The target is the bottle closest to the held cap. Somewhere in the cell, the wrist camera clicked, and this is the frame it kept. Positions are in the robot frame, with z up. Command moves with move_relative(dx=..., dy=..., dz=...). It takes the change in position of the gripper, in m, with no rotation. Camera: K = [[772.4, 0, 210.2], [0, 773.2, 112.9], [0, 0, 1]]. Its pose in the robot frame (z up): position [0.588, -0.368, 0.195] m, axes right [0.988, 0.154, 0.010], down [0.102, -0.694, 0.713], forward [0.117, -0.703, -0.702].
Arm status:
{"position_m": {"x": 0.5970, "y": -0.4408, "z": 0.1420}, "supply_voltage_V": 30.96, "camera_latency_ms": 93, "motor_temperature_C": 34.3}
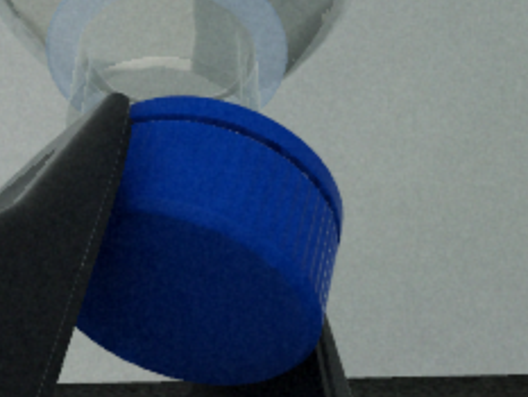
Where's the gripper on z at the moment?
0.1420 m

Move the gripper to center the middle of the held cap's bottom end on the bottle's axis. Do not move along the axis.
move_relative(dx=-0.0056, dy=0.0002, dz=0.0000)

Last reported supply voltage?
30.96 V

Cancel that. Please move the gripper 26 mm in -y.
move_relative(dx=0.0000, dy=-0.0260, dz=0.0000)
